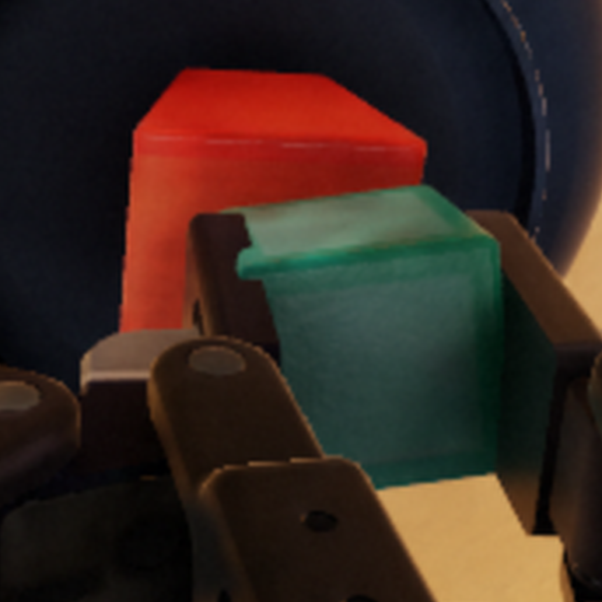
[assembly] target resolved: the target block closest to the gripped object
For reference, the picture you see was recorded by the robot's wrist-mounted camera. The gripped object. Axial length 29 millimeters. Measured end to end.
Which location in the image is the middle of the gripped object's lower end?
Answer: (330, 298)
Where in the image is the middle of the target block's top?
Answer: (269, 265)
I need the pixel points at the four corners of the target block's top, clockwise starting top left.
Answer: (135, 129), (429, 142), (392, 390), (117, 382)
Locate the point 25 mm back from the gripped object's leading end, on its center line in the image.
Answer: (371, 361)
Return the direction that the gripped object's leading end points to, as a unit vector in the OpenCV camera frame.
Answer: [-0.07, -0.19, 0.98]
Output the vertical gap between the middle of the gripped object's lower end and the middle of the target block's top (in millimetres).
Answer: 15 mm
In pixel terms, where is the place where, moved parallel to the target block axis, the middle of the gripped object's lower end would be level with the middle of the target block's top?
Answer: (311, 250)
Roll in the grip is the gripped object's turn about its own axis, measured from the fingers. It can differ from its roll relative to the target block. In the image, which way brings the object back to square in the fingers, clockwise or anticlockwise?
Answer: clockwise
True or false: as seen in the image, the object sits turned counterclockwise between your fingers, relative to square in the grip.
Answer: True
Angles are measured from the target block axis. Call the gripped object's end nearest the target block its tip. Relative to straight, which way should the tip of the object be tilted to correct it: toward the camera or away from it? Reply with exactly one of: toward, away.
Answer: toward
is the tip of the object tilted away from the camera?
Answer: yes
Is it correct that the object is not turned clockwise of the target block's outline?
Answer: Yes
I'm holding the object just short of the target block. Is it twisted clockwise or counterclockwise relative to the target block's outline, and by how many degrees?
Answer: Counterclockwise, 10 degrees.
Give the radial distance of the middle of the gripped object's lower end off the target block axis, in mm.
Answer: 6 mm
